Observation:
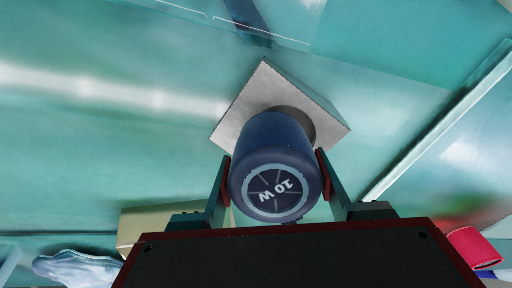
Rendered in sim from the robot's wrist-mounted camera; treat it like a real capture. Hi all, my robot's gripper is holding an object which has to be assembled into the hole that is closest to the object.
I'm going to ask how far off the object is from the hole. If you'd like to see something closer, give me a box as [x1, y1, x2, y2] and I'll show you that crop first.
[190, 50, 330, 190]
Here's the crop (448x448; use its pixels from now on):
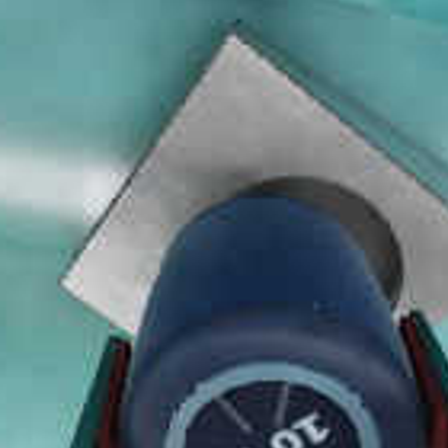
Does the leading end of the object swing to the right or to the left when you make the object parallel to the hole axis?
right
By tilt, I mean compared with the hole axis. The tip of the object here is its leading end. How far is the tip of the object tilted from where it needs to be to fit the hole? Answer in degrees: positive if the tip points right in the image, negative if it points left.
-8°
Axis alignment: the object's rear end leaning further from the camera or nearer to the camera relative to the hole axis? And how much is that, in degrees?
2 degrees nearer
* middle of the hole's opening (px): x=296, y=277
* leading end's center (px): x=262, y=293
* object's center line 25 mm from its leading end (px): x=263, y=327
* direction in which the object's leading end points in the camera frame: [0.04, -0.44, 0.90]
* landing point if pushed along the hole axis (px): x=266, y=277
